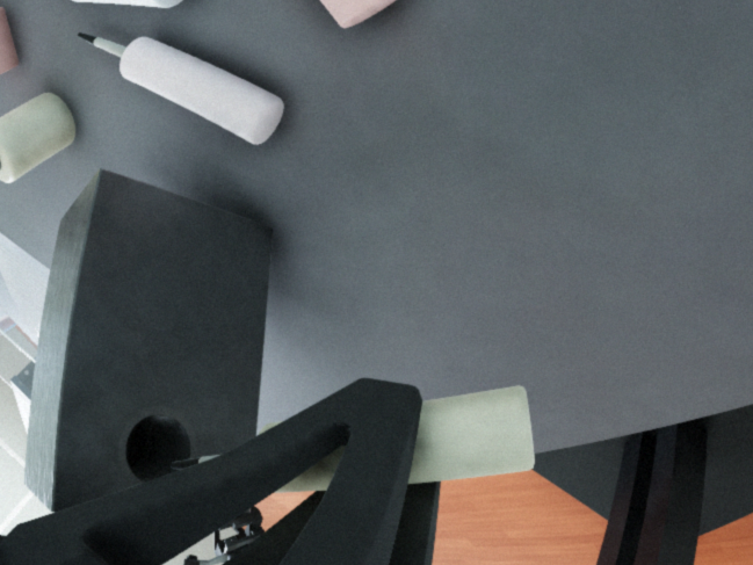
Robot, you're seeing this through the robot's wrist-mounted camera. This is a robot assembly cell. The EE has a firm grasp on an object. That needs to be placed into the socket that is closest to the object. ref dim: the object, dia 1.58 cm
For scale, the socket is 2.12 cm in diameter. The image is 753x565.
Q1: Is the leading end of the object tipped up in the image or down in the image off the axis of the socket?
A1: down
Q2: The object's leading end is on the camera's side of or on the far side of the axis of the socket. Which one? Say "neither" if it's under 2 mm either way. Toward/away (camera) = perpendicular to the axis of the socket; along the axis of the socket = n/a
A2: camera's side
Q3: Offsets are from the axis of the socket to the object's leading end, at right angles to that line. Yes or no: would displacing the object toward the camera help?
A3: No
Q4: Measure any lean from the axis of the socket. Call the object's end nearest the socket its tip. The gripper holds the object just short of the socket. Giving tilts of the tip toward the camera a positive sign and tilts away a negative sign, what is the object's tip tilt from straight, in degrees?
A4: +19.1°
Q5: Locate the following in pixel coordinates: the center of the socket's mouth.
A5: (159,450)
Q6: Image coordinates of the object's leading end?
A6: (172,465)
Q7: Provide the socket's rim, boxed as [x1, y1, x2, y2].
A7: [126, 414, 190, 485]
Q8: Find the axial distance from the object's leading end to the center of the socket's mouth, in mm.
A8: 17.5
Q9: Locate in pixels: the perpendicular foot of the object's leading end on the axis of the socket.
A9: (186,455)
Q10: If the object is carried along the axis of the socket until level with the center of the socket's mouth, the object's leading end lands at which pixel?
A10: (146,458)
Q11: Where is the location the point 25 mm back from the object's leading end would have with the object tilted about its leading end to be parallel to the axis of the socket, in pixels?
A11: (223,478)
